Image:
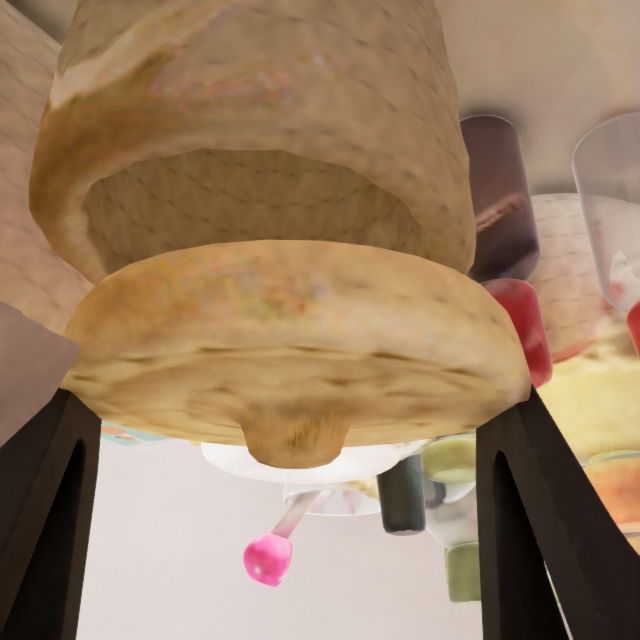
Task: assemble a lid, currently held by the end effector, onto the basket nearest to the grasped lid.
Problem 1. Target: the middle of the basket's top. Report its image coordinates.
(265, 263)
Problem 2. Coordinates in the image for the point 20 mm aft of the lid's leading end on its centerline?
(294, 443)
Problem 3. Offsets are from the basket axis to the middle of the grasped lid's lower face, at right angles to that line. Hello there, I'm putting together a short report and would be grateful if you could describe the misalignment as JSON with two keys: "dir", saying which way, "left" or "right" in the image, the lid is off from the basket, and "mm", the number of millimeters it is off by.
{"dir": "right", "mm": 6.0}
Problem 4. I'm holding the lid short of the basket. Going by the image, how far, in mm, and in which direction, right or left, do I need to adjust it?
6.0 mm, left
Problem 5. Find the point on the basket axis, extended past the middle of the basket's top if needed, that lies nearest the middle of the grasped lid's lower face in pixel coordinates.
(262, 329)
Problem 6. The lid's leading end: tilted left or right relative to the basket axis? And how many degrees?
0°
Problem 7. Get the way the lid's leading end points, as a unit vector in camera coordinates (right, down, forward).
[0.01, -0.94, 0.35]
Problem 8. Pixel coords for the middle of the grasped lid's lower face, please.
(296, 329)
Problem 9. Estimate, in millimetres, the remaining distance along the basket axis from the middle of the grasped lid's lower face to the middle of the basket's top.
13.7 mm
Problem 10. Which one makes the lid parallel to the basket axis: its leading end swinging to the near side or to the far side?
Far side
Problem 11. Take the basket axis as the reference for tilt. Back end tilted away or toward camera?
away
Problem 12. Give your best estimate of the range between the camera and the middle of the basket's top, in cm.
12.2 cm
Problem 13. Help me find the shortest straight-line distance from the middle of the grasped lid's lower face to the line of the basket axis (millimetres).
6.0 mm
